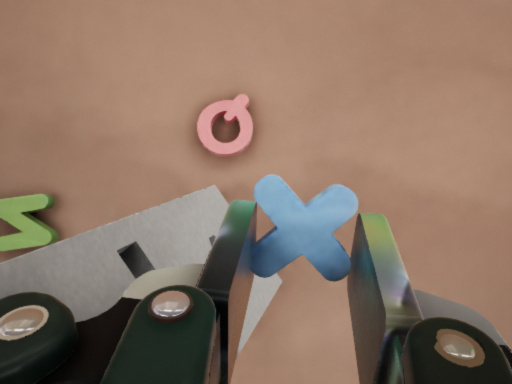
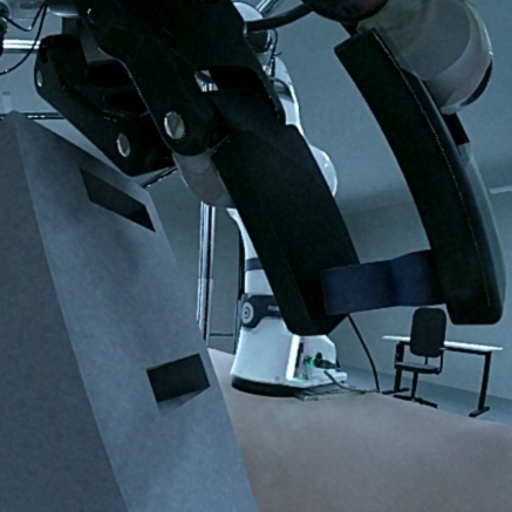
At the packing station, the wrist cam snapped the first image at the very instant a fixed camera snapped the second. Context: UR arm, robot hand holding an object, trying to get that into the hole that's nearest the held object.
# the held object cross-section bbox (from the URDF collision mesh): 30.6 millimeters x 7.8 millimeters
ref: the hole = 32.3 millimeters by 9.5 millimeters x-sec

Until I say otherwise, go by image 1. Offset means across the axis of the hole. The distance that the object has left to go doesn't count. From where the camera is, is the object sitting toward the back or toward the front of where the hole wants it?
front
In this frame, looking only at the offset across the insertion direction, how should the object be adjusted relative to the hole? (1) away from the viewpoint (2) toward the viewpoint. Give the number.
1
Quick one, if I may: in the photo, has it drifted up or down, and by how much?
Down, 9.4 mm
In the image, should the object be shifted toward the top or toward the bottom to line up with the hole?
Toward the top
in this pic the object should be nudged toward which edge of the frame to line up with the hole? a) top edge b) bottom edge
a
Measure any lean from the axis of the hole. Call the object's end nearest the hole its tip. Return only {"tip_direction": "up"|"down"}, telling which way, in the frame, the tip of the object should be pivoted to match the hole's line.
{"tip_direction": "up"}
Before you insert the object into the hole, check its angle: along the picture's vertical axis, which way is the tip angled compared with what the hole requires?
Down
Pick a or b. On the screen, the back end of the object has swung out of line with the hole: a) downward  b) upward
b
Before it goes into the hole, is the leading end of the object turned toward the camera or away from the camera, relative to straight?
toward
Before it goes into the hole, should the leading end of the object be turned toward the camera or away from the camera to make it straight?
away
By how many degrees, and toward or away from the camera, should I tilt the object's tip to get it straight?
11.4 degrees, away from the camera.
